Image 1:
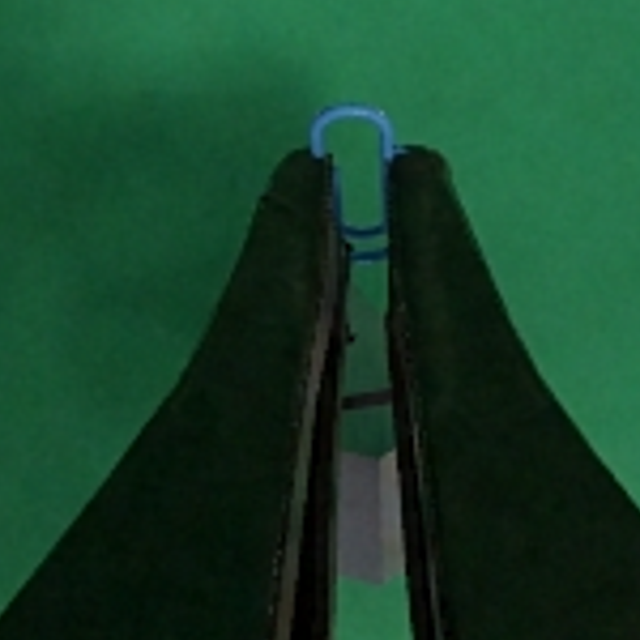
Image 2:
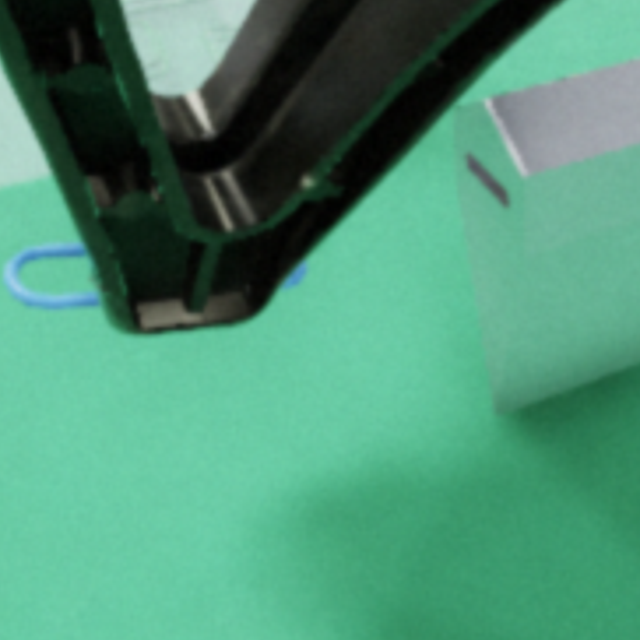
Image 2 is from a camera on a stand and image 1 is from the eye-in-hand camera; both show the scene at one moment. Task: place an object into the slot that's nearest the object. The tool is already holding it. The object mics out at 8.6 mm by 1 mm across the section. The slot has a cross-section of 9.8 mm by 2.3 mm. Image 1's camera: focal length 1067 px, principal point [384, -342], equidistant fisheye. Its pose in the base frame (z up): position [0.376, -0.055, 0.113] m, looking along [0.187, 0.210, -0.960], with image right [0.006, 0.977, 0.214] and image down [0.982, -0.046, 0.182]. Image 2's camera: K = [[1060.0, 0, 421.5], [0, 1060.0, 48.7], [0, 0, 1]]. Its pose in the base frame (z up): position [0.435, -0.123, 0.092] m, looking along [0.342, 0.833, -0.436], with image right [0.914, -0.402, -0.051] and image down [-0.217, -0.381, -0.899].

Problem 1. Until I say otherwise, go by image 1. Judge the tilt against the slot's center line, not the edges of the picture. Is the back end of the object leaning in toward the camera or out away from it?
toward
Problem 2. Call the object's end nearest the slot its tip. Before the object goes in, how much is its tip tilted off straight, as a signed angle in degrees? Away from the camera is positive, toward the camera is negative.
+18.5°
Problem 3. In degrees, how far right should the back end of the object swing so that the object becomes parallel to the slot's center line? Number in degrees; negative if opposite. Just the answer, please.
0.8
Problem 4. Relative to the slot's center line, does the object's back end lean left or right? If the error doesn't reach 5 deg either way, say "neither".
neither
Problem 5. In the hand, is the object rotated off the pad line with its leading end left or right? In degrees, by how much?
0.1 deg left
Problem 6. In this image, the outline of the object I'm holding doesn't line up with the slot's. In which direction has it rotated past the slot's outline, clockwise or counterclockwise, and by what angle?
Clockwise, 12.4°.
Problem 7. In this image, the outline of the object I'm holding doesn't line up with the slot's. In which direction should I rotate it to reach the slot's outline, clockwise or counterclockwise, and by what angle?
Counterclockwise, 12.4°.
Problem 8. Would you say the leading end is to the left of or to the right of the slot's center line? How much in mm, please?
0.7 mm right
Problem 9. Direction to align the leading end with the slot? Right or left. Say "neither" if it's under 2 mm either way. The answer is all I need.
neither
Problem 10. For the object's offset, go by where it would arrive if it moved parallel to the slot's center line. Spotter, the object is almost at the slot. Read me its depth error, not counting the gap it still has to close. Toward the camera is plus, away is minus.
-4.0 mm
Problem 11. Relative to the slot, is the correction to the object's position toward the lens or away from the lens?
Toward the lens
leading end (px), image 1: [364, 259]
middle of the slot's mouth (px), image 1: [362, 400]
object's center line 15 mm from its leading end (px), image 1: [360, 187]
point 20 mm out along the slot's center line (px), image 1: [358, 281]
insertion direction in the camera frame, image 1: [0.01, 0.98, 0.19]
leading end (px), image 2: [305, 255]
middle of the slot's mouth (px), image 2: [486, 178]
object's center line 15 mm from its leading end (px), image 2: [156, 265]
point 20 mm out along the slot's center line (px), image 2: [300, 232]
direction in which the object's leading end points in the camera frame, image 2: [0.85, 0.05, 0.52]
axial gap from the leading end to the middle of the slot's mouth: 19.5 mm
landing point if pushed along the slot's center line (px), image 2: [481, 203]
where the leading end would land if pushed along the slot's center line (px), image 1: [367, 375]
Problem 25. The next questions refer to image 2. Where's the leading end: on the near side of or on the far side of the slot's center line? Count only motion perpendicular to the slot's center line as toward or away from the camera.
far side
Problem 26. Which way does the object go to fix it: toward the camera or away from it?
Toward the camera, 3.4 mm.
